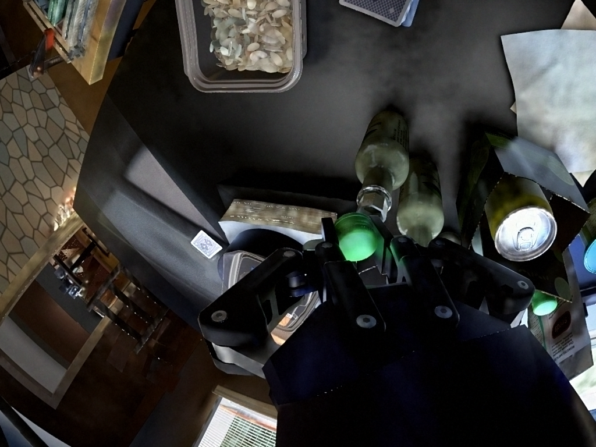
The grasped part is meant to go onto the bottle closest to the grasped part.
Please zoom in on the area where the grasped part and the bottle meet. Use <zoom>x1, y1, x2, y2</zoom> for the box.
<zoom>300, 170, 400, 270</zoom>
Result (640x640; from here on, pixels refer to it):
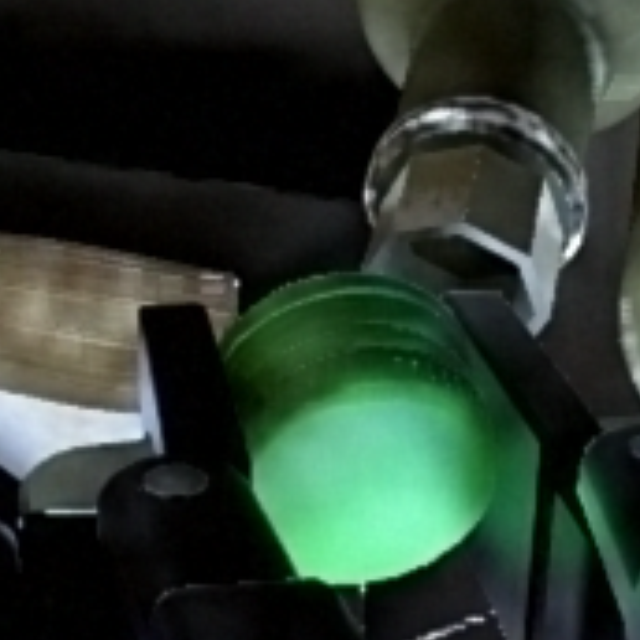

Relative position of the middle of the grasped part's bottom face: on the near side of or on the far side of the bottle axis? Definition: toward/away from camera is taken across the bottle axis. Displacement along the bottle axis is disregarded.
Near side

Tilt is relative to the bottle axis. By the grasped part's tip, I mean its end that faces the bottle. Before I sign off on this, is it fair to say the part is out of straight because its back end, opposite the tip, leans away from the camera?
No

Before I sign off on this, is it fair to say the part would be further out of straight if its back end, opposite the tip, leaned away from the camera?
No

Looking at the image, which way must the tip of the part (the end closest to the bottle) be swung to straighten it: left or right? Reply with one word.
right

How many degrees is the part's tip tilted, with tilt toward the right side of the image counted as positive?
-21°
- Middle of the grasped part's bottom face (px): [335, 369]
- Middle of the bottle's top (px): [453, 299]
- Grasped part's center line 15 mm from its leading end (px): [361, 477]
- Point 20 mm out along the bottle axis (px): [421, 431]
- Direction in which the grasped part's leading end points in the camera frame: [-0.01, -0.63, 0.77]
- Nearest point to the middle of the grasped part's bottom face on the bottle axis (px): [423, 420]
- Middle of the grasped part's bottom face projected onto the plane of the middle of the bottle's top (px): [371, 251]
